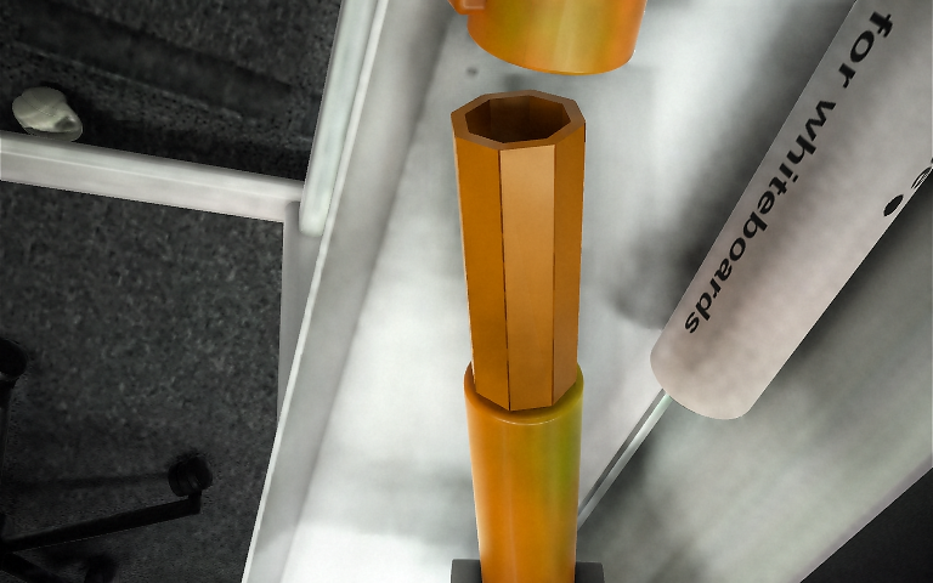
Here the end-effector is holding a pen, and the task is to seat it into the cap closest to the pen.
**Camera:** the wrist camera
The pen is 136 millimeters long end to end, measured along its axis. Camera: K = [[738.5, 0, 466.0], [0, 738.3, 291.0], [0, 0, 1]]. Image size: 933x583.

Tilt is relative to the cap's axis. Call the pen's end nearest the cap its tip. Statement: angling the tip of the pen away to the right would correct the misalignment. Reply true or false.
true

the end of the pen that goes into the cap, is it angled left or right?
left

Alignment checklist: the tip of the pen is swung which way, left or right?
left

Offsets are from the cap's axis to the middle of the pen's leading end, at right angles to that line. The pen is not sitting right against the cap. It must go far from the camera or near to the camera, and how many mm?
Far from the camera, by 3.3 mm.

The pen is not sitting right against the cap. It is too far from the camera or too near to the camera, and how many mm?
Too near to the camera, by 3.3 mm.

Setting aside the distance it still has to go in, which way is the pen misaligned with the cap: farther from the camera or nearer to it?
Nearer

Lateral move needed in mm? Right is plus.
1.7 mm

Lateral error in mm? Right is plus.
-1.7 mm

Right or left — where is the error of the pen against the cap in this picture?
Left
